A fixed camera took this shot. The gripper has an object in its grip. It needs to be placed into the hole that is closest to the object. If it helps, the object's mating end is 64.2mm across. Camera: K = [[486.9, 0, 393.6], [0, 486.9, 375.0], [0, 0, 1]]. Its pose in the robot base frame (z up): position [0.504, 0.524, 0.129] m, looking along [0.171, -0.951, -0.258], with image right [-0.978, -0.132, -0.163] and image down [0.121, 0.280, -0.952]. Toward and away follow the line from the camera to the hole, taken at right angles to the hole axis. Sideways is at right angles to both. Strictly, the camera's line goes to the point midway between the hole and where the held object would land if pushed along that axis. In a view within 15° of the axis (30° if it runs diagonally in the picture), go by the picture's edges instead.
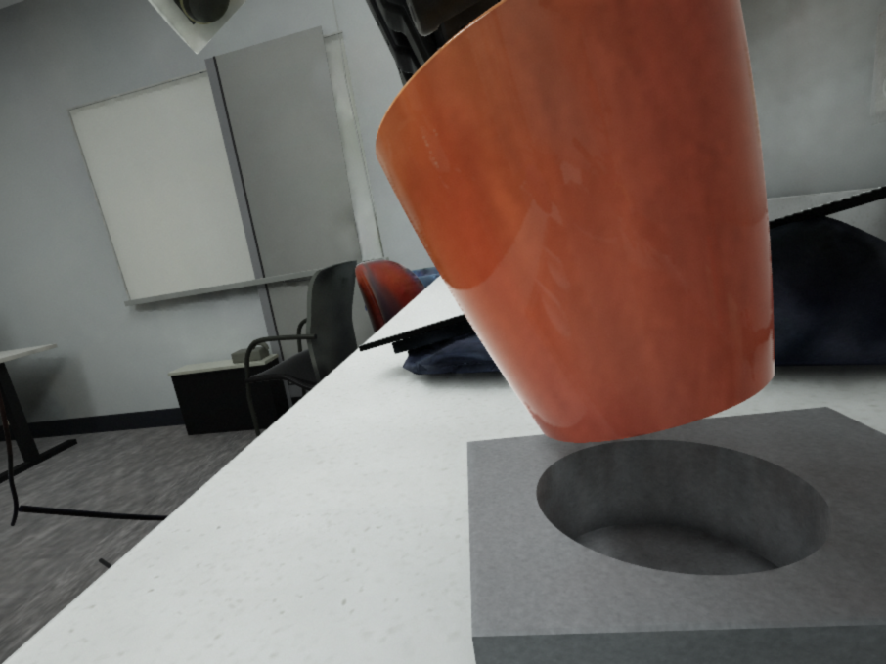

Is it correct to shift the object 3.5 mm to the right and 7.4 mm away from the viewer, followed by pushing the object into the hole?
Not yet. Tilt the object's upper end 15.8° to the right and 5.5° toward the viewer, pivoting on its leading end. Then make that move, and slide it straight in.
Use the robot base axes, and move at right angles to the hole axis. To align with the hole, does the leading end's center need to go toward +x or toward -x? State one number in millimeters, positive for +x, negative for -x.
-5.7
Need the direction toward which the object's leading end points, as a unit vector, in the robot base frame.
[-0.23, 0.18, -0.96]
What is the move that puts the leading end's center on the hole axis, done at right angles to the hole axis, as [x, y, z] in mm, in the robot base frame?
[-5.7, -5.9, 0.0]
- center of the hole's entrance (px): (665, 491)
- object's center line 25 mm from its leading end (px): (611, 304)
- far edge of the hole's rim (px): (662, 439)
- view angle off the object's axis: 75.7°
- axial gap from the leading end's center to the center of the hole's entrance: 27.5 mm
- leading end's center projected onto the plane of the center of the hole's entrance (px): (650, 505)
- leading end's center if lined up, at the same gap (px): (663, 392)
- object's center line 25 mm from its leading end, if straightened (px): (644, 299)
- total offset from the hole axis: 8.2 mm
